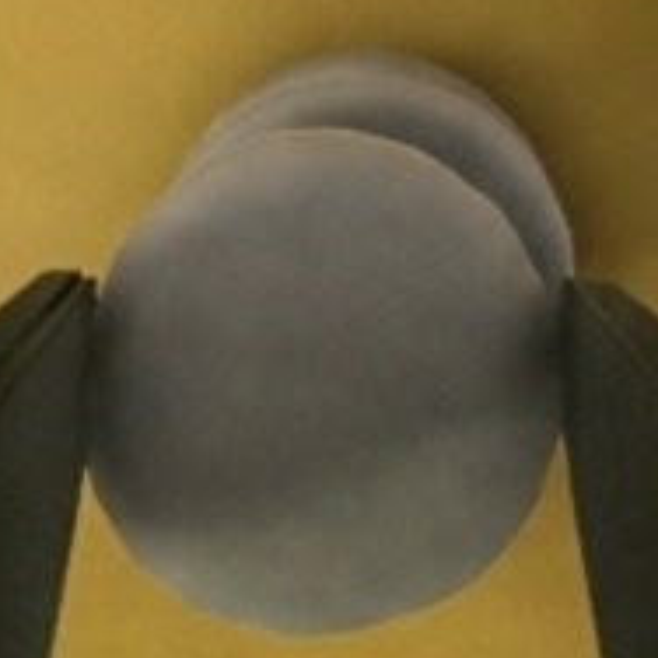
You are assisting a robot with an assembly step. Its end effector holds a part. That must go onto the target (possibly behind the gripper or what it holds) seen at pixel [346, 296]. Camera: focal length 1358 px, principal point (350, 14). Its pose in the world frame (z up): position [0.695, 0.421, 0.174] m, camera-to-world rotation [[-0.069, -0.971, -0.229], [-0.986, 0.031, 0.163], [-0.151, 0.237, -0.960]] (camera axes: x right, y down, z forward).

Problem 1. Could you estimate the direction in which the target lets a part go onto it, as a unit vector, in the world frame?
[0.00, 0.00, -1.00]
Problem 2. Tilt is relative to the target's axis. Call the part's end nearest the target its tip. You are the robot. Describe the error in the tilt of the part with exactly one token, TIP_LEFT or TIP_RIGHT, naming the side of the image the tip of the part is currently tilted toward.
TIP_LEFT
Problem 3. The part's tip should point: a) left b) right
b
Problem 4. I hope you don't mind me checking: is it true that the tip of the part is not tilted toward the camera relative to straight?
Yes
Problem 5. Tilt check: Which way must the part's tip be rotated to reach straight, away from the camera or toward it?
The tip must be rotated 16° toward the camera.
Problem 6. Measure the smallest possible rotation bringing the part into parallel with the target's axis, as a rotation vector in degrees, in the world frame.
[-13, -11, 0]
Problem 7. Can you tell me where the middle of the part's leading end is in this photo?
(320, 372)
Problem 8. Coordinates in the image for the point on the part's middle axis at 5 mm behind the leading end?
(322, 385)
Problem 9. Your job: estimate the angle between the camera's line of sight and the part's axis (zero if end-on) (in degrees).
17
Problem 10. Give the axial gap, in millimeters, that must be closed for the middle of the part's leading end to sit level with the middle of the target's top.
20 mm
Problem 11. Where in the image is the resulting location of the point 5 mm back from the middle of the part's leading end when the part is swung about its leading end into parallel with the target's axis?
(312, 394)
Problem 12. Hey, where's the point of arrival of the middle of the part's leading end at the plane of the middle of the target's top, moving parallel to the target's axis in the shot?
(347, 294)
